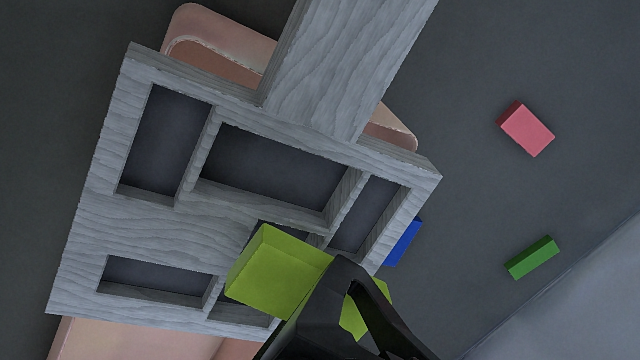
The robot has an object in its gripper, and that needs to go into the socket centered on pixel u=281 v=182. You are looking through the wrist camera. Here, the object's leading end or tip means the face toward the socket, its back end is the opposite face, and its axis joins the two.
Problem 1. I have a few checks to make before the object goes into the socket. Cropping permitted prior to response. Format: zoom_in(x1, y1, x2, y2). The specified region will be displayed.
zoom_in(100, 50, 410, 360)
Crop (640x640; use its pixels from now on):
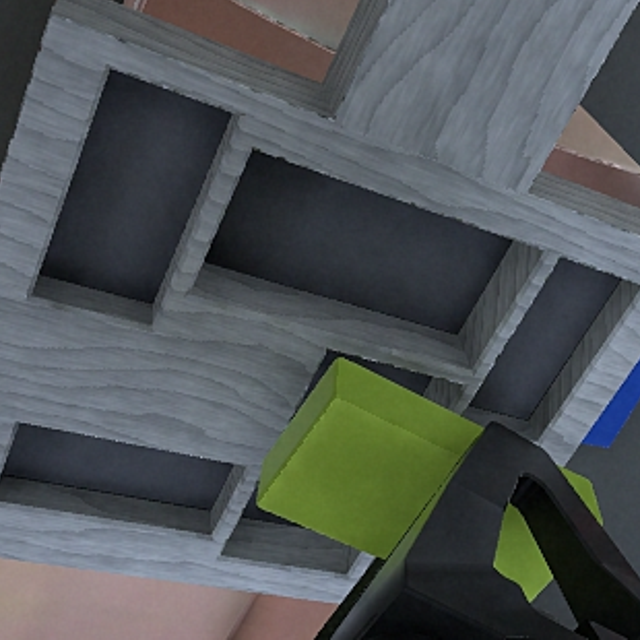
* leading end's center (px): [430, 469]
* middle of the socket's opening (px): [374, 273]
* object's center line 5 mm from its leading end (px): [431, 487]
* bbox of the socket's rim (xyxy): [187, 147, 548, 375]
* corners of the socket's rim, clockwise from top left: [253, 147], [548, 251], [472, 375], [187, 297]
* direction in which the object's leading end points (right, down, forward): [-0.07, -0.48, 0.87]
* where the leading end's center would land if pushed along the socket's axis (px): [410, 402]
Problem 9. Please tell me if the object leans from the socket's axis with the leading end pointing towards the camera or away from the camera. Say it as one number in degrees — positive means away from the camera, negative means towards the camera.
6.4
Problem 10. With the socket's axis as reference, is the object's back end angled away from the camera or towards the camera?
towards
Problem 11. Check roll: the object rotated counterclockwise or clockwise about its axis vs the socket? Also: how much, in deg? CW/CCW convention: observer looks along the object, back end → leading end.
clockwise, 6.5°
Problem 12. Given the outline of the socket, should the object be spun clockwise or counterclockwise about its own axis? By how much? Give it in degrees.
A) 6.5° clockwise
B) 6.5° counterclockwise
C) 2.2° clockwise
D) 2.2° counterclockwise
B
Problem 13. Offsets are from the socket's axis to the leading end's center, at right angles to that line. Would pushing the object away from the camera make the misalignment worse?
Yes
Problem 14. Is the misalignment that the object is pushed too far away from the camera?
Yes
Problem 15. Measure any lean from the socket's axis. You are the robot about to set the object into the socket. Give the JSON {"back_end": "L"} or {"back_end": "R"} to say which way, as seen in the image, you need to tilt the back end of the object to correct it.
{"back_end": "R"}
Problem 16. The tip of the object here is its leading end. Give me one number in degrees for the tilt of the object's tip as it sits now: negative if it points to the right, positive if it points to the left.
-8.1°
